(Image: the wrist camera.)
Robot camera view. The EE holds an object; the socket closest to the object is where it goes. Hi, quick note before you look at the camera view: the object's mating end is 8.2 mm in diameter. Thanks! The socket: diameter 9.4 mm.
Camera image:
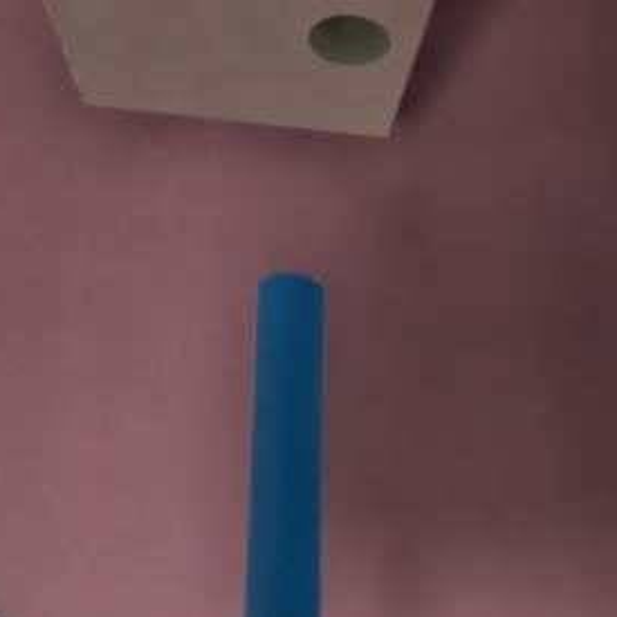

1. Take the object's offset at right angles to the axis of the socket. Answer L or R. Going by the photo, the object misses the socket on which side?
L
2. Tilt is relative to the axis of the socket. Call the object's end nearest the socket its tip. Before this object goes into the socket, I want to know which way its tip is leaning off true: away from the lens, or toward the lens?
Toward the lens
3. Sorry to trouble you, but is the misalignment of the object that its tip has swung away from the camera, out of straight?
No
